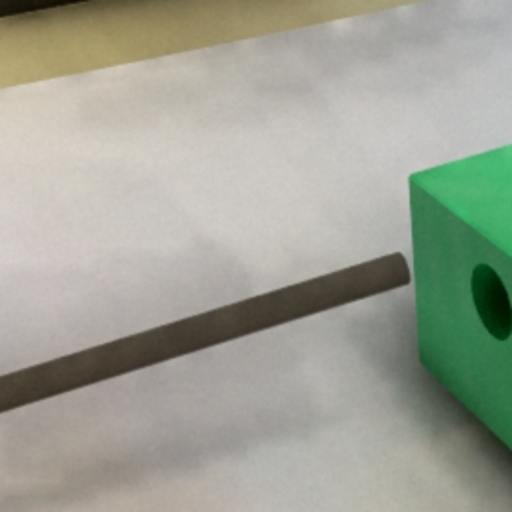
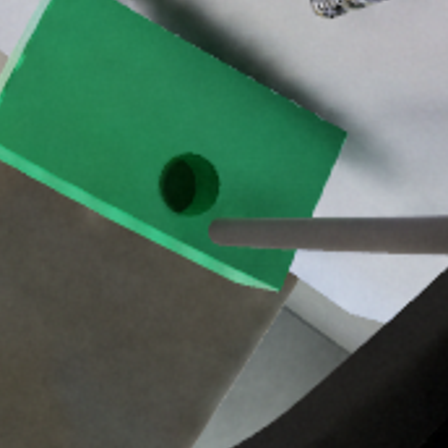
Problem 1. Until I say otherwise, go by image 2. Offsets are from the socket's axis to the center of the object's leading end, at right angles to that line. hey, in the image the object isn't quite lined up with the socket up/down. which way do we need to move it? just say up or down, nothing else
up
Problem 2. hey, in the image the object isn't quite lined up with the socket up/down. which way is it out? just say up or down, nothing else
down
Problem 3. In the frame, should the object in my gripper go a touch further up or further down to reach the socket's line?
up
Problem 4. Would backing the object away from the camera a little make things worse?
Yes
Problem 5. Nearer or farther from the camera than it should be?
farther
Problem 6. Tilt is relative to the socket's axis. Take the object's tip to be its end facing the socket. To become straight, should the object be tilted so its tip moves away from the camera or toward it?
It should be tilted so its tip moves away from the camera.
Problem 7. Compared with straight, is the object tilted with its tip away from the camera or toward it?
It's tilted with its tip toward the camera.
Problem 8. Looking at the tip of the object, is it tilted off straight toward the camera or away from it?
Toward
